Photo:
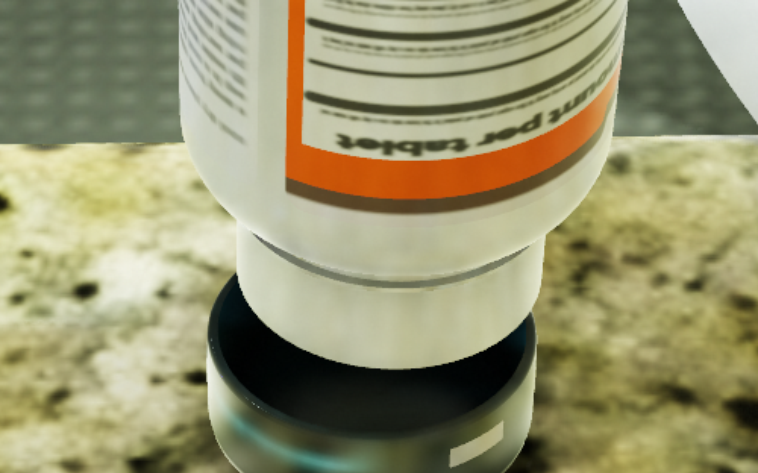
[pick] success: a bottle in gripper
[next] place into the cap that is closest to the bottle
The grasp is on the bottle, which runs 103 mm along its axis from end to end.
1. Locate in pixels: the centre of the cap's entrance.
[372, 328]
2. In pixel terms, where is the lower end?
[389, 265]
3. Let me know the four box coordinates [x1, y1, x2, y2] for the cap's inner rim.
[217, 230, 525, 432]
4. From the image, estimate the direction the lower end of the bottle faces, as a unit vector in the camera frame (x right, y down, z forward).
[-0.03, 0.74, 0.68]
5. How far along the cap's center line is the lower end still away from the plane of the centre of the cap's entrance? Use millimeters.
5.3 mm
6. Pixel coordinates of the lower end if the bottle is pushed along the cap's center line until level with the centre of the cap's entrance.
[388, 299]
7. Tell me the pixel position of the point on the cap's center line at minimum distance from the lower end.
[372, 294]
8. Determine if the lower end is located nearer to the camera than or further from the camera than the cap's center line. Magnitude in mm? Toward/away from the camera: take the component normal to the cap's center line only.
further, 5.4 mm
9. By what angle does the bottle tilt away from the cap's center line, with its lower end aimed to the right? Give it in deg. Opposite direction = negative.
-1
